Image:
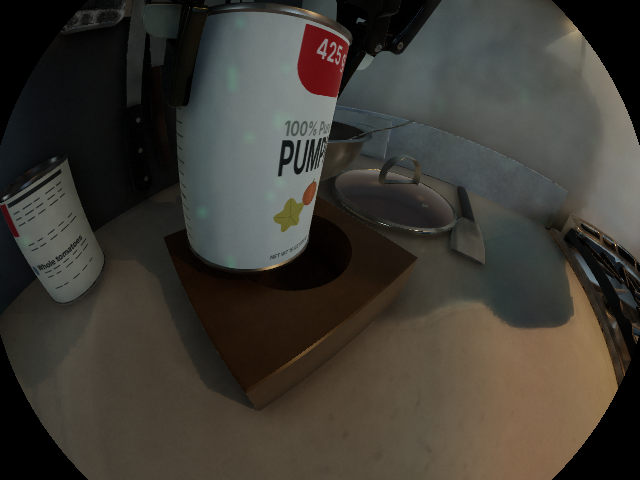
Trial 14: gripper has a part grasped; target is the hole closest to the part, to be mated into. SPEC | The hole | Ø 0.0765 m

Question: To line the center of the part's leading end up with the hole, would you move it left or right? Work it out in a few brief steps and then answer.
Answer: Bottom at (248, 229), hole at (290, 242)
Gap along the axis ≈ 7.4 mm
Pushed straight in, it lands at (248, 238)
Its miss has a component of 41.9 px left
Scale that way ≈ 1.59 px/mm
Offset = 41.9 / 1.59 = 26.4 mm
=> Right
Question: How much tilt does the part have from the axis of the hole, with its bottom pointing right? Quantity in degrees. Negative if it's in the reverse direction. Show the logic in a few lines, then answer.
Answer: Bottom at (248, 229)
50 mm back along its center line: (251, 149)
If it were straight, that would be at (243, 148)
The difference has a component of 8.0 px right
At about 1.95 px/mm, that's 8.0 / 1.95 = 4.1 mm
Its top leans asin(4.1 / 50) = 5° that way, so its bottom points left
=> -5
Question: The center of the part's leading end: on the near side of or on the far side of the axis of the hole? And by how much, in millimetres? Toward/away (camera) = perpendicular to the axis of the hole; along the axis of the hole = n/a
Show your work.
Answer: Bottom at (248, 229), hole at (290, 242)
Gap along the axis ≈ 7.4 mm
Pushed straight in, it lands at (248, 238)
Its miss has a component of 5.3 px to the far side
Scale that way ≈ 0.99 px/mm
Offset = 5.3 / 0.99 = 5.4 mm
=> Far side, 5.4 mm
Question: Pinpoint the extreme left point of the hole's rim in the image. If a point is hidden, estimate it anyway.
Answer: (229, 244)
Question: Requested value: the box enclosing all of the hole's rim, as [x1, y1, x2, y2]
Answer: [229, 211, 351, 290]
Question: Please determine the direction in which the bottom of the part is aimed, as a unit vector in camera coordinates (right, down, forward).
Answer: [-0.19, 0.78, 0.59]
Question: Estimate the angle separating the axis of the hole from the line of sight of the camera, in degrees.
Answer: 51°
